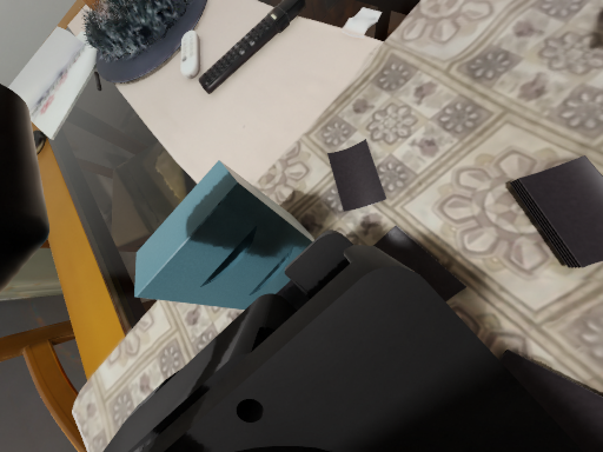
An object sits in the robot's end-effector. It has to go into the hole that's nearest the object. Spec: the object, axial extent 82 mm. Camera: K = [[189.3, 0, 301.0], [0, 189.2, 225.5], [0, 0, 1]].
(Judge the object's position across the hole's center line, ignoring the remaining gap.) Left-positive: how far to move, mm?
8.0 mm
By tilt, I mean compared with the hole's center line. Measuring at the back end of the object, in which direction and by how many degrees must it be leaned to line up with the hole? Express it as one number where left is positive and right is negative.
+2°
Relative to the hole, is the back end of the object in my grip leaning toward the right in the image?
Yes
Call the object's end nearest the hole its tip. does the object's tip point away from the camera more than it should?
no
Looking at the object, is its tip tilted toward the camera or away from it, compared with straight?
toward
